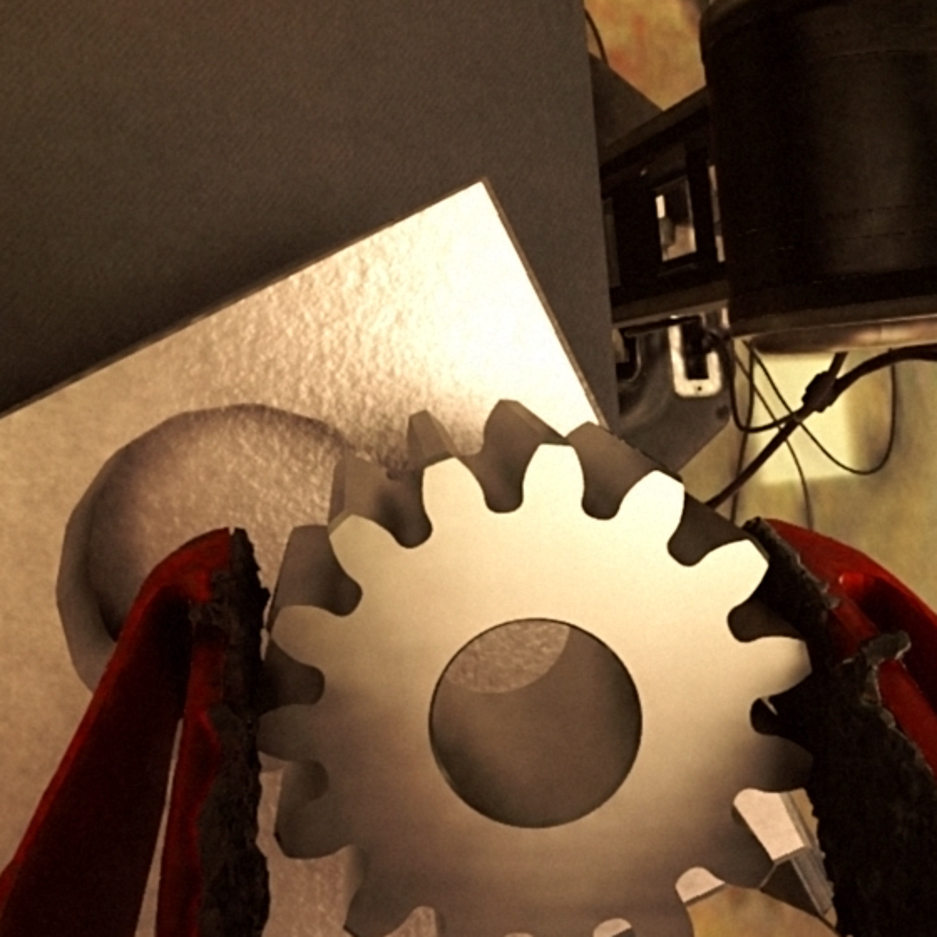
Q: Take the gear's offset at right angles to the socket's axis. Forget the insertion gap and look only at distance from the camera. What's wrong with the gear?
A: Too close to the camera.

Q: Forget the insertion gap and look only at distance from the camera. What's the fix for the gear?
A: Move it away from the camera.

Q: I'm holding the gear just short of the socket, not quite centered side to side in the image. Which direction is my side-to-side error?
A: Rightward.

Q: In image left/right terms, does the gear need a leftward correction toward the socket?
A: Yes

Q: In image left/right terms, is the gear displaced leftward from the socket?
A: No
